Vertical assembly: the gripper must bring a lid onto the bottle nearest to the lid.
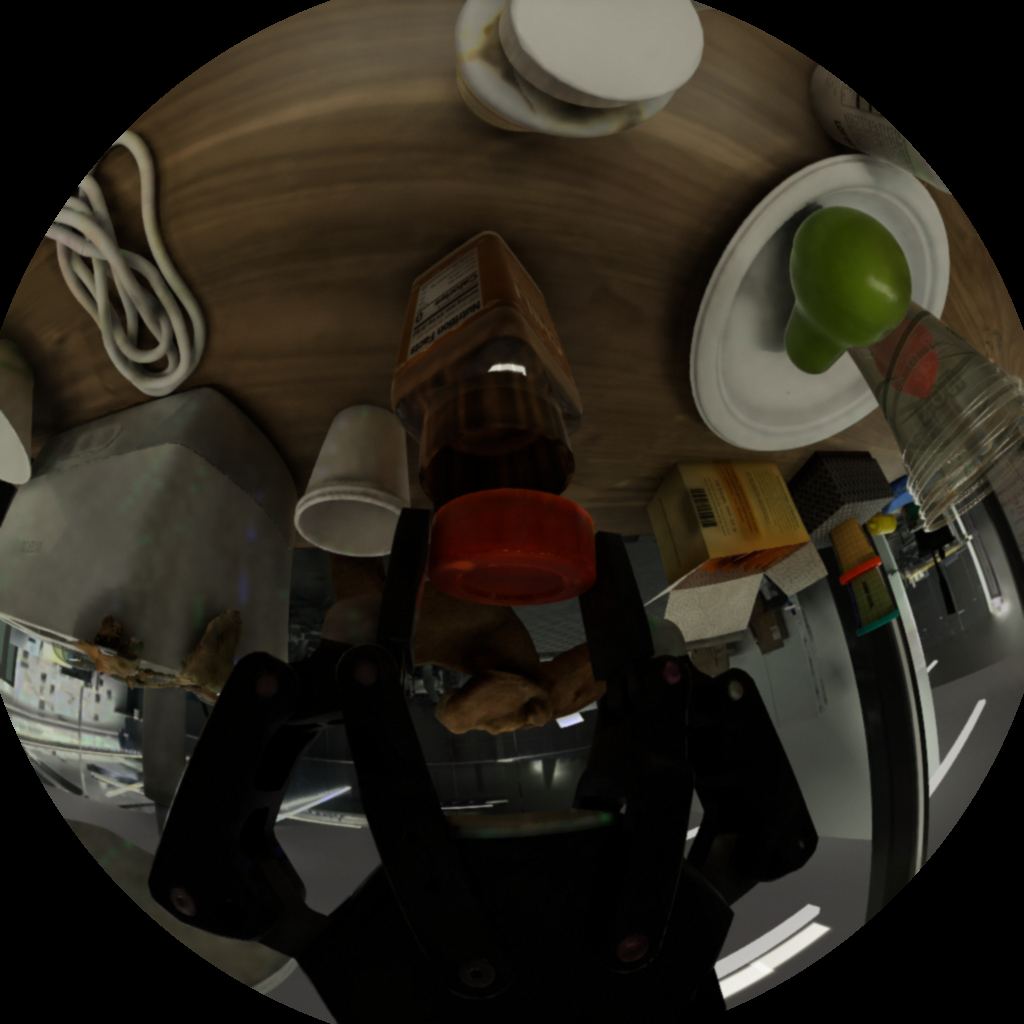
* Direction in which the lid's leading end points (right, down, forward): [0.02, -0.87, 0.49]
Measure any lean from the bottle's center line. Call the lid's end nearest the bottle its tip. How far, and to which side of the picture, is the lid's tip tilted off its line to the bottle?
7° to the right
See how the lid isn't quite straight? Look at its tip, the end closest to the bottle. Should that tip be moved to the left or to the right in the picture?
Left
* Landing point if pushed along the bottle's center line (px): (511, 517)
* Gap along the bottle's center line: 4.7 mm
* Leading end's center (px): (512, 532)
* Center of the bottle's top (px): (497, 478)
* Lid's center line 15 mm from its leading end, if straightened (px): (519, 583)
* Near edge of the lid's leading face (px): (508, 487)
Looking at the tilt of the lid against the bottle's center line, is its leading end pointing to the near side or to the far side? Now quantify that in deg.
Near side, 1 degree
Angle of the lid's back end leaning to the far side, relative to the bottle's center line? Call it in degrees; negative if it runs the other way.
1
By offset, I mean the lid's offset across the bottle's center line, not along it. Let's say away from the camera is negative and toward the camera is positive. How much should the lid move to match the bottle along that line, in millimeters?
+19.0 mm
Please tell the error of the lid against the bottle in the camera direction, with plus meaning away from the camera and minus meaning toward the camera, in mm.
+19.0 mm
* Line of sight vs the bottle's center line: 54 degrees
